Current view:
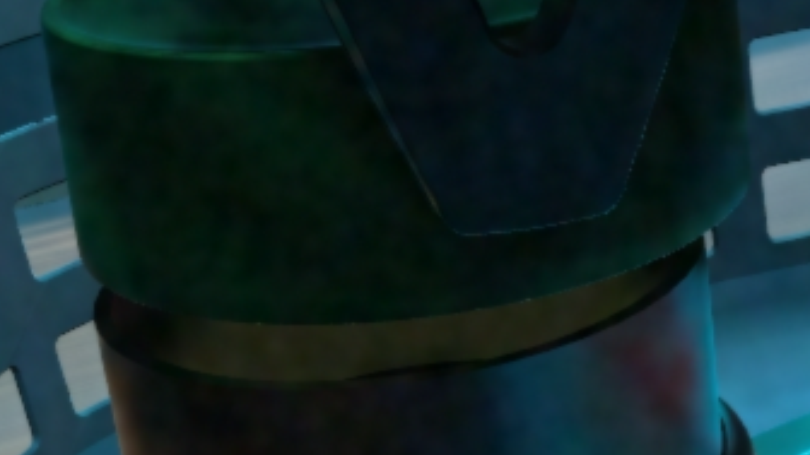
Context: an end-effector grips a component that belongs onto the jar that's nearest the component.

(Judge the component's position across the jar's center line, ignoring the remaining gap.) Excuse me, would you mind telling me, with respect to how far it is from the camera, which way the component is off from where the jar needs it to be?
Too far from the camera
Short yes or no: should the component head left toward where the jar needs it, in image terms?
Yes
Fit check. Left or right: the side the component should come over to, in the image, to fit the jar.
Left
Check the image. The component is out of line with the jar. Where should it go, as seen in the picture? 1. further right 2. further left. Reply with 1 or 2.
2
